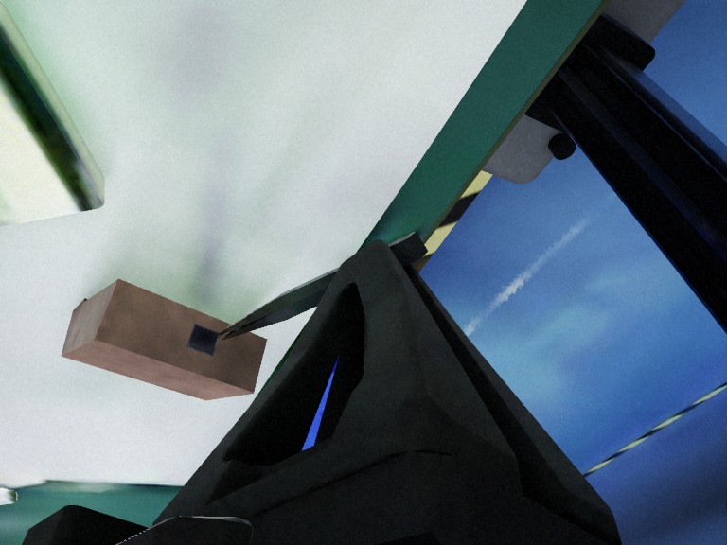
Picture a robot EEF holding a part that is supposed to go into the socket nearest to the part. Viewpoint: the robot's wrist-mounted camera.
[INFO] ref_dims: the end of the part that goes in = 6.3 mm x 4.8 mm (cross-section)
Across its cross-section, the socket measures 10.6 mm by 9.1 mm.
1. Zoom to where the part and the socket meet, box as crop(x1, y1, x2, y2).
crop(130, 250, 270, 390)
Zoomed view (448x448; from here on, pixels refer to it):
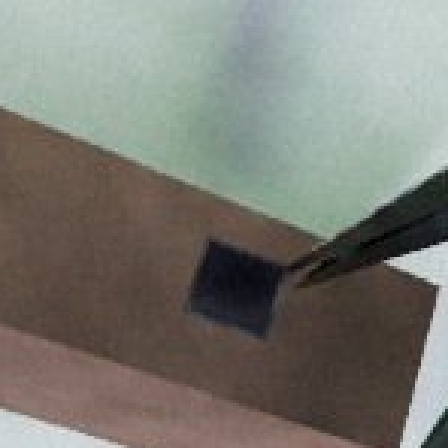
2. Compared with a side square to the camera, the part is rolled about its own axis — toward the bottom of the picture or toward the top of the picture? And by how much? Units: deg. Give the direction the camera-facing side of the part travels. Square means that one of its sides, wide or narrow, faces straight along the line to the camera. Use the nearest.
Down, 10 degrees
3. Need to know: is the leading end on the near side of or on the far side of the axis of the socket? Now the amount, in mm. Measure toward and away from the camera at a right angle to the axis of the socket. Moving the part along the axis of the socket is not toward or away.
Near side, 5 mm
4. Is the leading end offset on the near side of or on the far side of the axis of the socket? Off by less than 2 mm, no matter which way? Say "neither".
Near side
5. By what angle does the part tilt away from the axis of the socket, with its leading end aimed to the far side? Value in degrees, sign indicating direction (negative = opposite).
-4
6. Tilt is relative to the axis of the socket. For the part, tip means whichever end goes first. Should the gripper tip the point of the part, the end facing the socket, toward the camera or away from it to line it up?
Away from it
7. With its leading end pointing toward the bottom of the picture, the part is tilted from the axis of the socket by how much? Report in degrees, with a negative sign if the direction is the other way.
+4
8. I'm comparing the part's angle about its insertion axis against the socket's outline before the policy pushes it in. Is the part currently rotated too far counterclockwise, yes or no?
No.
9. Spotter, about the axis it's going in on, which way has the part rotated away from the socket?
Clockwise
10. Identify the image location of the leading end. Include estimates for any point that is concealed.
(306,267)
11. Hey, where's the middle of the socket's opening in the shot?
(236,289)
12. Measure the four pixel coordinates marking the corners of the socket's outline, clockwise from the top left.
(209,240), (283,269), (263,337), (187,309)
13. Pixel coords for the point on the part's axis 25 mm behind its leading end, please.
(431,210)
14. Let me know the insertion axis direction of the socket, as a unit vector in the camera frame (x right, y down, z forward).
[-0.66, 0.24, 0.71]
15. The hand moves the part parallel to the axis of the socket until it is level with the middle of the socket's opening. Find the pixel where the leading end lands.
(200,302)
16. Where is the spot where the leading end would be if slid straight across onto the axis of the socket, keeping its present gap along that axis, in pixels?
(344,253)
